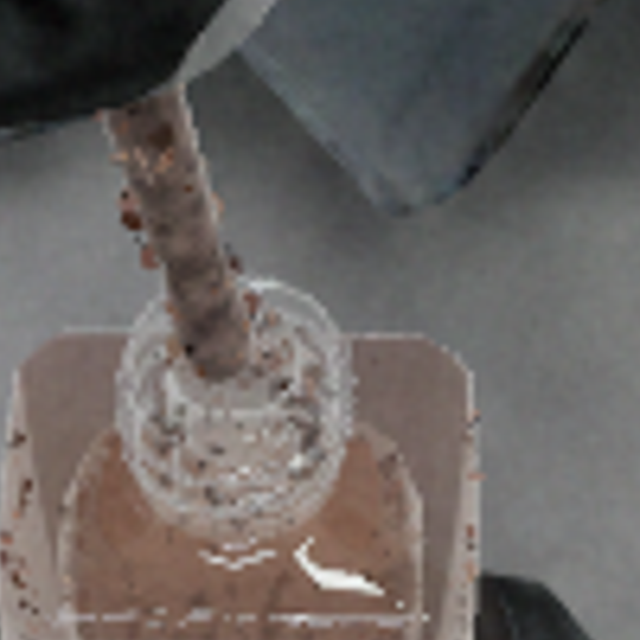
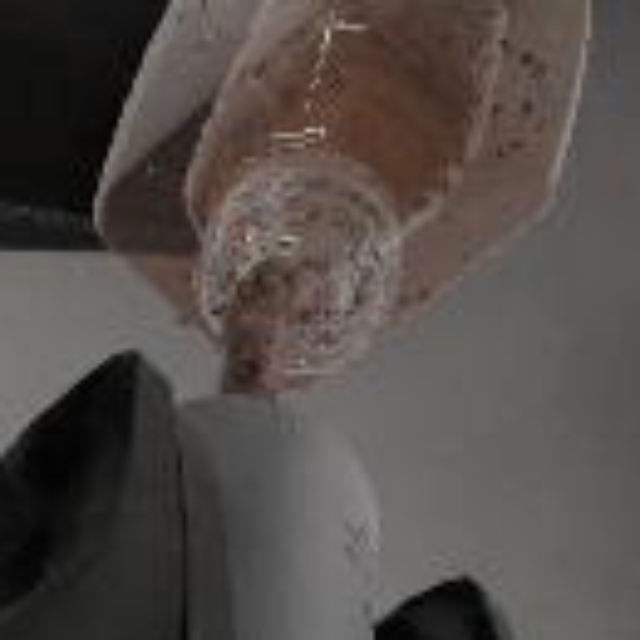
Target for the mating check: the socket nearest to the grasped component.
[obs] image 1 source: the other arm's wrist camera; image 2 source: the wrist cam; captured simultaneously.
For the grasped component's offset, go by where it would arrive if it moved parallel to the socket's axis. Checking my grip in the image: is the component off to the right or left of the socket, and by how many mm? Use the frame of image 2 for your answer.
Left, 1.7 mm
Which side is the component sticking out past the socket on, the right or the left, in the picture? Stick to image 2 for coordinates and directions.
left
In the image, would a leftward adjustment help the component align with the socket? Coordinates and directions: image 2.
No
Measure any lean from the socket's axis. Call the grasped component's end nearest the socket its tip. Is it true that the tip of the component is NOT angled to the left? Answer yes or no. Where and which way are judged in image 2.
no
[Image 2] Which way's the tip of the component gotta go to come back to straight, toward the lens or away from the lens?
Toward
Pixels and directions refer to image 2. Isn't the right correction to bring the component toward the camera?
No
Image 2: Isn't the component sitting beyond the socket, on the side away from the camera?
No
